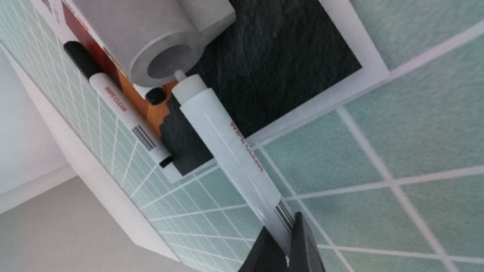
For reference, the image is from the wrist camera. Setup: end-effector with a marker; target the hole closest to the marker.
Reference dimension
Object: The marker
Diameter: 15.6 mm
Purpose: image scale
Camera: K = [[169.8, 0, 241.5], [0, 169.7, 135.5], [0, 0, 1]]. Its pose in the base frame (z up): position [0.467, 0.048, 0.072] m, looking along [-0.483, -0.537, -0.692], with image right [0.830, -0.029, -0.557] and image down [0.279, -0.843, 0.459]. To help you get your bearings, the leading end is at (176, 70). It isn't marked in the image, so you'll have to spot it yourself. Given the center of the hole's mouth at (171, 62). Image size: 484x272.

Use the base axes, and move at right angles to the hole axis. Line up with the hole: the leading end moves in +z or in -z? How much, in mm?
+z, 2 mm
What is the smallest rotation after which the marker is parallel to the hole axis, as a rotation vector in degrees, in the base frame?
[-3, -2, 6]
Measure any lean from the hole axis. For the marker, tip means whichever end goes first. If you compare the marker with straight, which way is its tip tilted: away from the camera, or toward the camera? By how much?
Toward the camera, 6.8 degrees
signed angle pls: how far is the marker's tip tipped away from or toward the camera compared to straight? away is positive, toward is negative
-6.8°
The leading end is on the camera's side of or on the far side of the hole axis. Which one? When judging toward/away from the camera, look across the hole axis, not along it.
Far side
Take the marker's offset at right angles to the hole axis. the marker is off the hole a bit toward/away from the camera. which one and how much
away, 3 mm
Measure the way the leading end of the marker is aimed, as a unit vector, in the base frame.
[-0.58, 0.81, 0.06]
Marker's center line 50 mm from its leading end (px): (242, 166)
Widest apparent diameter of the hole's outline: 51 px
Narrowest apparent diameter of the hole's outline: 26 px
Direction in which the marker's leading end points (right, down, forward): [-0.54, -0.82, -0.20]
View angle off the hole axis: 64.4°
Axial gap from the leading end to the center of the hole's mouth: 2 mm
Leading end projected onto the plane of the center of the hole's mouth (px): (173, 66)
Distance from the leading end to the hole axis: 3 mm
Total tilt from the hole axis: 6.9°
